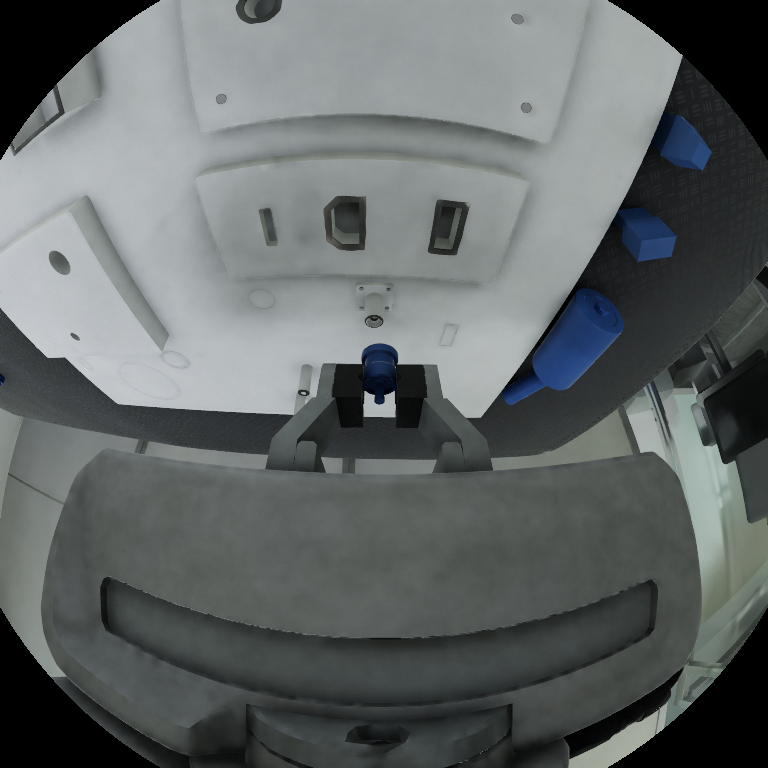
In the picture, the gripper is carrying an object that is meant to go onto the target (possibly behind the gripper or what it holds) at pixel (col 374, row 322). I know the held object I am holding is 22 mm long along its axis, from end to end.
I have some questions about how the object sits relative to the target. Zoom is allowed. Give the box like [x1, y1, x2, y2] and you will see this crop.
[300, 280, 460, 440]
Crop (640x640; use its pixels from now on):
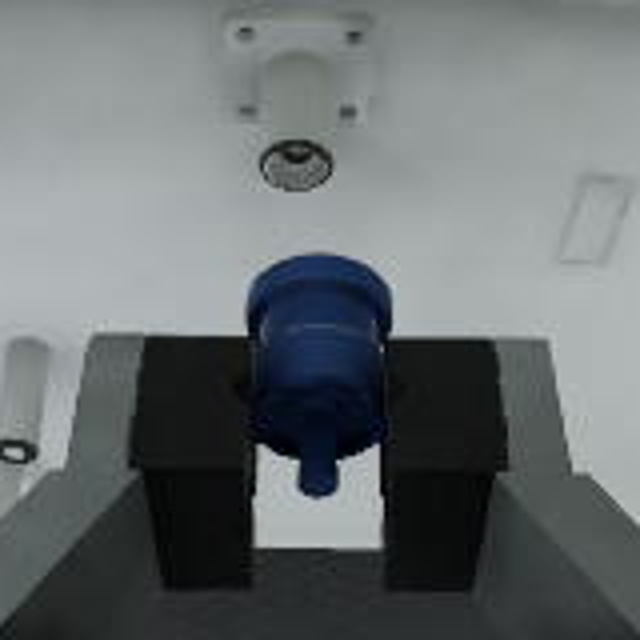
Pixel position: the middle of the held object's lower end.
[319, 300]
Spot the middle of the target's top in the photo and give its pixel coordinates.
[296, 168]
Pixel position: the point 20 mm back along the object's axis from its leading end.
[318, 468]
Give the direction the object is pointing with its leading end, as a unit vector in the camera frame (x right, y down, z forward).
[0.00, -0.81, 0.59]
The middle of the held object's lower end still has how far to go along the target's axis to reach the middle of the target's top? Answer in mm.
20.2 mm
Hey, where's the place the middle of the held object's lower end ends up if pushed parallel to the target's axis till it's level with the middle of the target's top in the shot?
[319, 150]
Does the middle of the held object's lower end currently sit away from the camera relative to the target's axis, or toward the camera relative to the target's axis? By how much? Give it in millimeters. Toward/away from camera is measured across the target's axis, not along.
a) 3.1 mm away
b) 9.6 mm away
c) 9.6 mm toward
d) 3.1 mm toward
d
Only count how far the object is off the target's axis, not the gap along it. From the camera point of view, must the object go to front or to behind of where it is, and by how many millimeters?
To behind, 3.1 mm
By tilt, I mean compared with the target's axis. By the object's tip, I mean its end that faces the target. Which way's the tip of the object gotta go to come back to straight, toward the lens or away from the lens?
Toward
